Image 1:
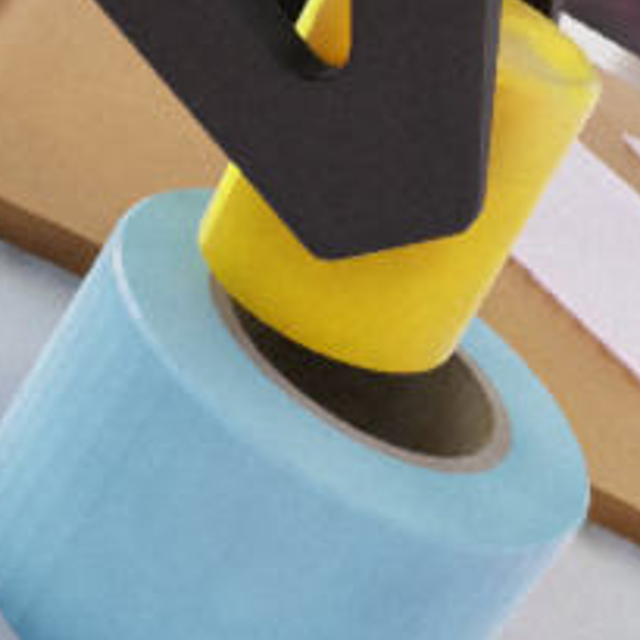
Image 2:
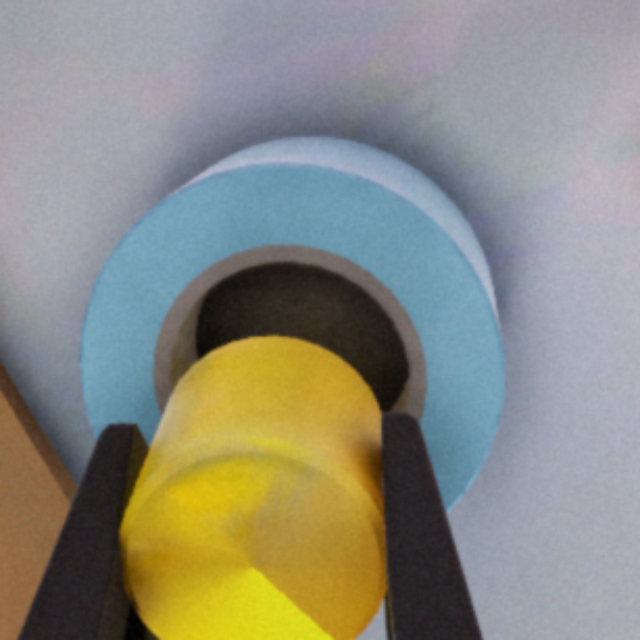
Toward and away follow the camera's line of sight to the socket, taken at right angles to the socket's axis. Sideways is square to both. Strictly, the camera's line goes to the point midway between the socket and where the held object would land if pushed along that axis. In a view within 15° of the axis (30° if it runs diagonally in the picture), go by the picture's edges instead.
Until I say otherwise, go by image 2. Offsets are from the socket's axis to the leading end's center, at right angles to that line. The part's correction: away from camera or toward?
Toward the camera.
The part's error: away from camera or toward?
Away from the camera.
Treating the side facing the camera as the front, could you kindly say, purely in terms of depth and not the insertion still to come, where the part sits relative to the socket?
Behind it
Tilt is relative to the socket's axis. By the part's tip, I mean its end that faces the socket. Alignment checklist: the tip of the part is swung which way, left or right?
left
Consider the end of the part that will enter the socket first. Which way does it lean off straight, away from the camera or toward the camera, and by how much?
Toward the camera, 2°
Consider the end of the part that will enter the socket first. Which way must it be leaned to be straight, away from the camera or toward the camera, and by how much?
Away from the camera, 2°
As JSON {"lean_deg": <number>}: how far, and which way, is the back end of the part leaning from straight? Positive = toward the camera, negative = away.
{"lean_deg": -2}
